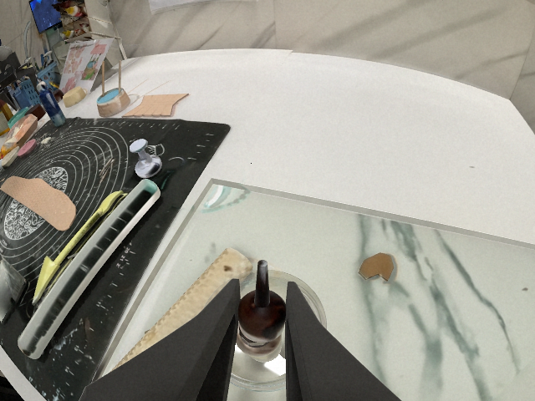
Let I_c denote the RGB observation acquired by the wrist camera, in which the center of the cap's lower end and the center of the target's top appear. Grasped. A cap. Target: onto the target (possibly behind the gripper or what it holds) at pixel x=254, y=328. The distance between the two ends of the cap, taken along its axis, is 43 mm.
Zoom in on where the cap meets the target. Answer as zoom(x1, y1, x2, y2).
zoom(190, 230, 330, 370)
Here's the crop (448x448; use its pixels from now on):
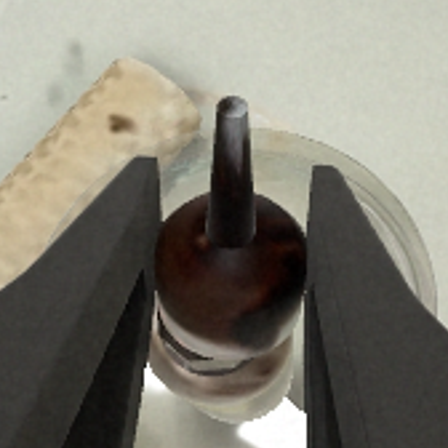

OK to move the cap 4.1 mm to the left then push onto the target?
Not yet. Swing the cap's top 4° to the left and 17° toward the bottom of the picture, pivoting on its bottom. Then make that move, and slide it straight on.
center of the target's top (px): (206, 313)
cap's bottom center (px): (230, 302)
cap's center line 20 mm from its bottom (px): (230, 225)
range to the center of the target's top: 13.1 cm
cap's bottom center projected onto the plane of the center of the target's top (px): (233, 311)
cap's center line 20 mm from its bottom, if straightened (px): (217, 268)
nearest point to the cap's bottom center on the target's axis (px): (201, 304)
